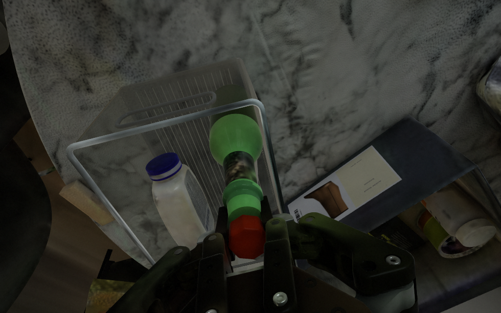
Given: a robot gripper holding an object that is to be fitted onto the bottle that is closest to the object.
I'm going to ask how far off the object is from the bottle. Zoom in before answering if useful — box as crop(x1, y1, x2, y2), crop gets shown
crop(180, 180, 280, 280)
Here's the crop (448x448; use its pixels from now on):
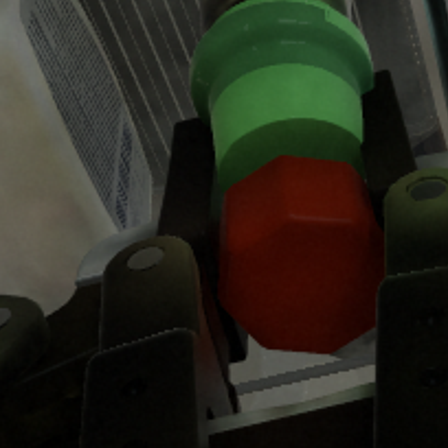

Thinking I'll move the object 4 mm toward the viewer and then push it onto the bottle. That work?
No. Tilt the object's rear end 15 degrees away from the viewer, pivoting on its leading end. Then make that move, and slide it straight on.

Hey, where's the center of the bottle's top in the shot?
[294, 171]

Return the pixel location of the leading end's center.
[301, 227]

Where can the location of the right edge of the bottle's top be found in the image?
[370, 161]

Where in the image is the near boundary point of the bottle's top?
[287, 118]

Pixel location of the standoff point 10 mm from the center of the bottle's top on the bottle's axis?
[300, 227]

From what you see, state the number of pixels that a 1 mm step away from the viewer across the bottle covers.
4.7

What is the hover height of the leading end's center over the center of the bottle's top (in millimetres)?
6 mm

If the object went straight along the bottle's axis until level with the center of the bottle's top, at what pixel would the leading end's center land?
[297, 191]
